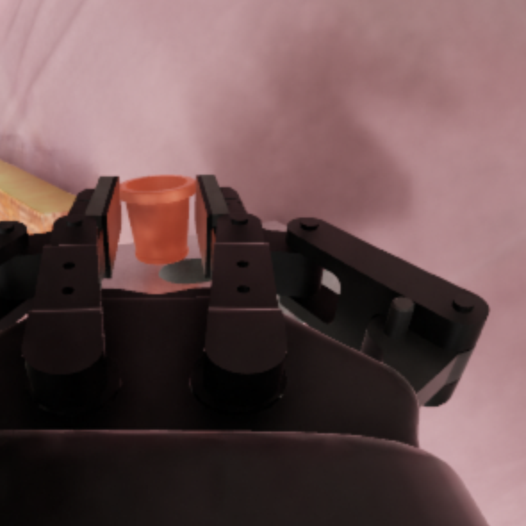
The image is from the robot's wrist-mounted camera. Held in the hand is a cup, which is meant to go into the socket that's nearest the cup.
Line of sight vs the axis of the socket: 68 degrees
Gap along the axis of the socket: 6.3 mm
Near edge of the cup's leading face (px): (162, 265)
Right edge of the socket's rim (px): (228, 266)
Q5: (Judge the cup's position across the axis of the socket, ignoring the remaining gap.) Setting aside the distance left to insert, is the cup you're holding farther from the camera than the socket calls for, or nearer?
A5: Farther
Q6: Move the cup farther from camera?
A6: No
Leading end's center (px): (162, 254)
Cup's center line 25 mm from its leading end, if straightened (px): (156, 193)
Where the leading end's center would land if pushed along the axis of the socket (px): (163, 268)
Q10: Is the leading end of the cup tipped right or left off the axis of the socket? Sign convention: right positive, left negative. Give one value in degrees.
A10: -1
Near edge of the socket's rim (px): (196, 283)
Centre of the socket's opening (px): (193, 270)
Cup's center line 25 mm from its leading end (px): (157, 194)
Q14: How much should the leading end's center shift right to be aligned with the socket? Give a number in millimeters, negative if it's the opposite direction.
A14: 11.6
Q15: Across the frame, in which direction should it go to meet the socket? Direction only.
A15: right
